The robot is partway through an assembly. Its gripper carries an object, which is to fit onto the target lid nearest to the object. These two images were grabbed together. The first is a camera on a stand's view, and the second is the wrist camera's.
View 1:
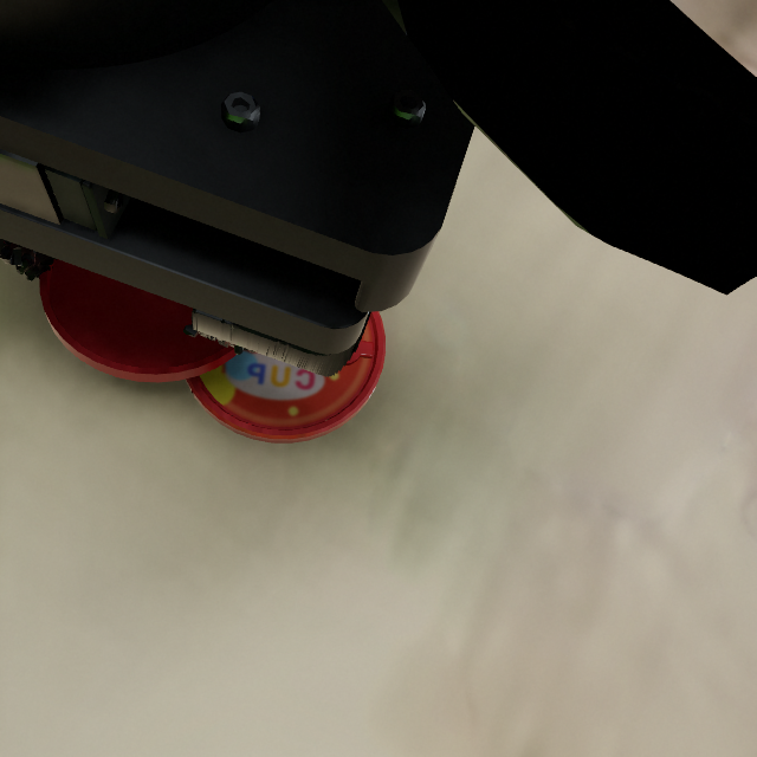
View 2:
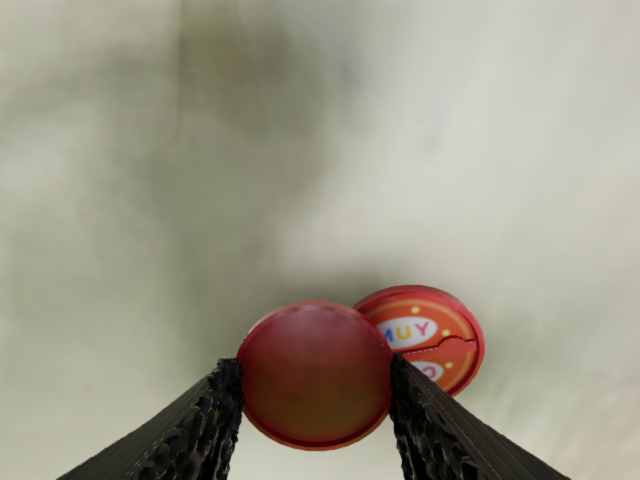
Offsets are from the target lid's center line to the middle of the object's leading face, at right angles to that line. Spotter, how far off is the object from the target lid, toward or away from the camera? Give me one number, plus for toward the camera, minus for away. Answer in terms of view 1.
-14.0 mm
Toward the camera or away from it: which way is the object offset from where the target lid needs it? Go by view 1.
Away
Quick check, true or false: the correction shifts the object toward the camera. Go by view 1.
True
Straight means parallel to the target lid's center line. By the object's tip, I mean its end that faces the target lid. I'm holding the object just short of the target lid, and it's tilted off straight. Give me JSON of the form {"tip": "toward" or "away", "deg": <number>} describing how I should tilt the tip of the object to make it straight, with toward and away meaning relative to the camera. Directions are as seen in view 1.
{"tip": "away", "deg": 8}
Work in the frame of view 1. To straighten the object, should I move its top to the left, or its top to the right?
Top to the left
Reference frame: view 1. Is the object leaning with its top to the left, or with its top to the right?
Top to the right
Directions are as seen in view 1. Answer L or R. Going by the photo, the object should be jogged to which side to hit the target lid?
R
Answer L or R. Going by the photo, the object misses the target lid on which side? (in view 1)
L
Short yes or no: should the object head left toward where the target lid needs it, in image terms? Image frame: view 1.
No
